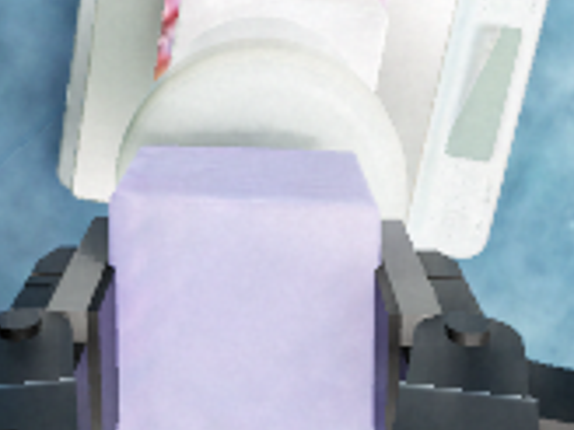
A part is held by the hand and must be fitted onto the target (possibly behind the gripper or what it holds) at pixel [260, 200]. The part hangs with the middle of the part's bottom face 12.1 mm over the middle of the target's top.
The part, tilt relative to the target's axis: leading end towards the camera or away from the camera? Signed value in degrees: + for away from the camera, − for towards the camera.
7

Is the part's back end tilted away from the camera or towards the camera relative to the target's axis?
towards

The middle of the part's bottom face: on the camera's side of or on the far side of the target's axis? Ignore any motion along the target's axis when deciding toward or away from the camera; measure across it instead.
far side

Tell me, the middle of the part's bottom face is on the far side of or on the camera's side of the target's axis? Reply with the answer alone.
far side
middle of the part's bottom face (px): [248, 246]
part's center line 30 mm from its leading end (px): [245, 314]
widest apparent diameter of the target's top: 269 px
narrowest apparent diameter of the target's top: 248 px
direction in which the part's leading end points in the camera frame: [0.04, -0.11, 0.99]
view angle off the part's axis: 18 degrees
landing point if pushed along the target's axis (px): [248, 217]
